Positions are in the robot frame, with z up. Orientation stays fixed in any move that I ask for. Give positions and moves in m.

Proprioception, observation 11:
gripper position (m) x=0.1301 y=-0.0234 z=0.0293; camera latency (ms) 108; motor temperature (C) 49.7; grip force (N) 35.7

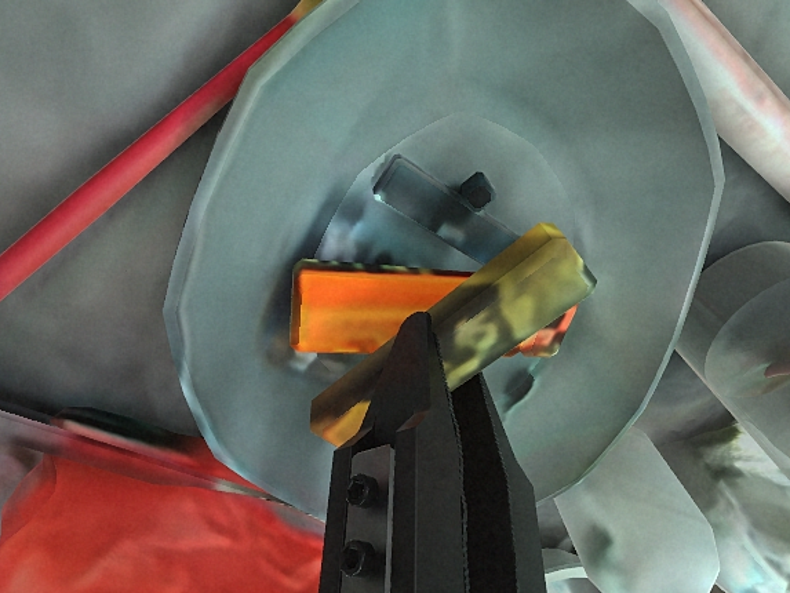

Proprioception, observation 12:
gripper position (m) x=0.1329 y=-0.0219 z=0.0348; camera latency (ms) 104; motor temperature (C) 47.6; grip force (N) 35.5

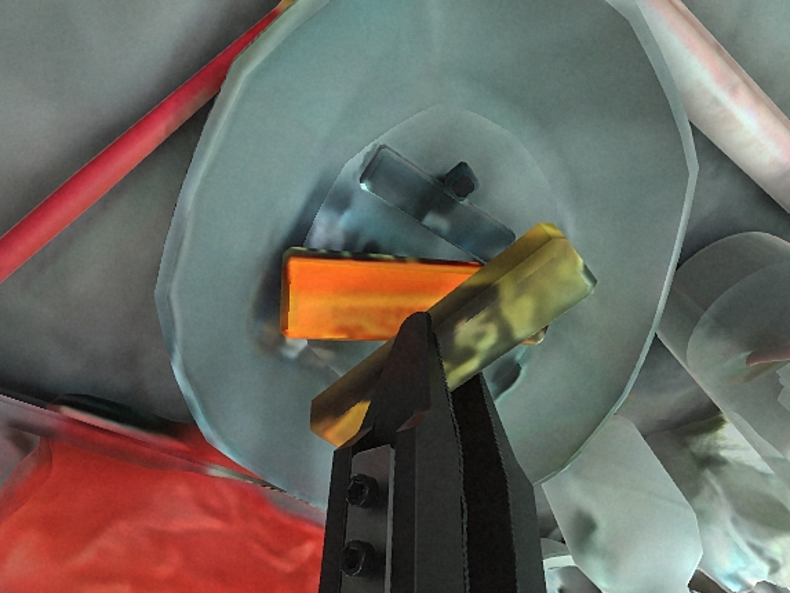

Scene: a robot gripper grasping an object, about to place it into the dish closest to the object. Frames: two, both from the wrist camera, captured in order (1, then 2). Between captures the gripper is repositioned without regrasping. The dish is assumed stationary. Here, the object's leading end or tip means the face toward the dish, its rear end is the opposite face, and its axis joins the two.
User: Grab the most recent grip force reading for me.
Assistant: 35.5 N
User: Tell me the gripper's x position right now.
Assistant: 0.1329
